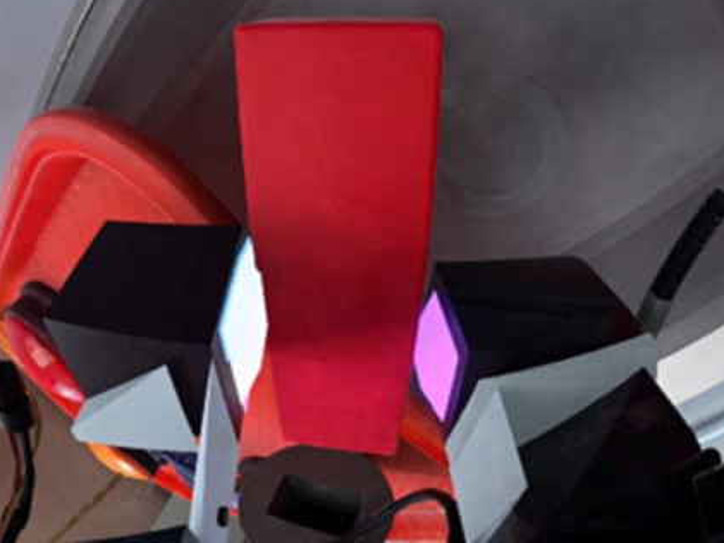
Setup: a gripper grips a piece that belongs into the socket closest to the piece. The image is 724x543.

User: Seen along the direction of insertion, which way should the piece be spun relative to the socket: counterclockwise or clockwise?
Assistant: It should be spun clockwise.
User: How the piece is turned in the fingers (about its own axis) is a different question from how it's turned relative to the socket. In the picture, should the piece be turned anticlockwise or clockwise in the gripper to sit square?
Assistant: anticlockwise
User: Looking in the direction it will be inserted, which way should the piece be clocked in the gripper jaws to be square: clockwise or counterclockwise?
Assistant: Counterclockwise
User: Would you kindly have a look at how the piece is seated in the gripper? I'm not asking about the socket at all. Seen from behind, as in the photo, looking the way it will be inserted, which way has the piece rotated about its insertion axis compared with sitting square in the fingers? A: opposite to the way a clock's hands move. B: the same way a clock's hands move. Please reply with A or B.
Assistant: B
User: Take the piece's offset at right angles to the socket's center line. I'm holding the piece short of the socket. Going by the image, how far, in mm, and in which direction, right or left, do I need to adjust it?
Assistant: 7.9 mm, left
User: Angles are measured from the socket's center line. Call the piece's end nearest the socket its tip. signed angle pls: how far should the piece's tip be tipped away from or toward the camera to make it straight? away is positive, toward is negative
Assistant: +6°
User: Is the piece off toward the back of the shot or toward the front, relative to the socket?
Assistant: Toward the back
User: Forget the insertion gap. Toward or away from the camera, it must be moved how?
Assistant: Toward the camera
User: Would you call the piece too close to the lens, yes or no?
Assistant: No
